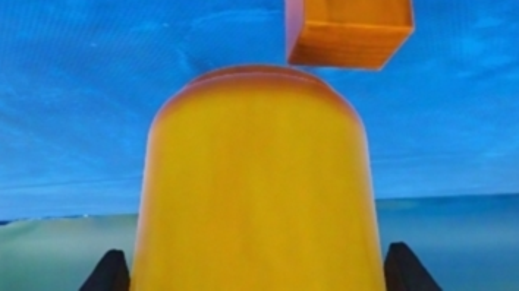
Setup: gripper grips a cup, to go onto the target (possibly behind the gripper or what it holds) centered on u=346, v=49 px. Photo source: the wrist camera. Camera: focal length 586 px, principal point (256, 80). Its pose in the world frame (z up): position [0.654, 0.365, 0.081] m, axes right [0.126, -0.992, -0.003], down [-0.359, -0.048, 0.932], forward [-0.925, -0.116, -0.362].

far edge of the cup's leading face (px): (263, 139)
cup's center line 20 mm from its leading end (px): (257, 185)
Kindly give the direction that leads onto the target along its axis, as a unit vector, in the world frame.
[0.00, 0.00, -1.00]
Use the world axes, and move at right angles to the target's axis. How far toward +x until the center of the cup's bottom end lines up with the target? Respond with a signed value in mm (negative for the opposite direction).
5
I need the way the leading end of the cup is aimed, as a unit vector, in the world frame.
[-0.16, -0.02, -0.99]
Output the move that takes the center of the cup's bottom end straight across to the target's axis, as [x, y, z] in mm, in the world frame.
[5.3, -20.9, 0.0]
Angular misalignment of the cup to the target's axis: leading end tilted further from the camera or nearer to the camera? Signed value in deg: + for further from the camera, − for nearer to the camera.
9
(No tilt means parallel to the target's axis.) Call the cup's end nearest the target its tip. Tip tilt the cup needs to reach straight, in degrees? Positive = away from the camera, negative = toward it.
-9°
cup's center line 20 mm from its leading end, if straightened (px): (257, 189)
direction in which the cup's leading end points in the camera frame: [0.00, -0.86, 0.51]
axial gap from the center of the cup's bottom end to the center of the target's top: 13 mm
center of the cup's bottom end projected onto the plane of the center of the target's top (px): (257, 54)
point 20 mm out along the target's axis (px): (350, 129)
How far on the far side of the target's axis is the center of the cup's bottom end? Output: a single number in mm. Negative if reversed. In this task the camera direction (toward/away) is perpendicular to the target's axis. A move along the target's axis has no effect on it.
1
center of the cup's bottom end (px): (257, 105)
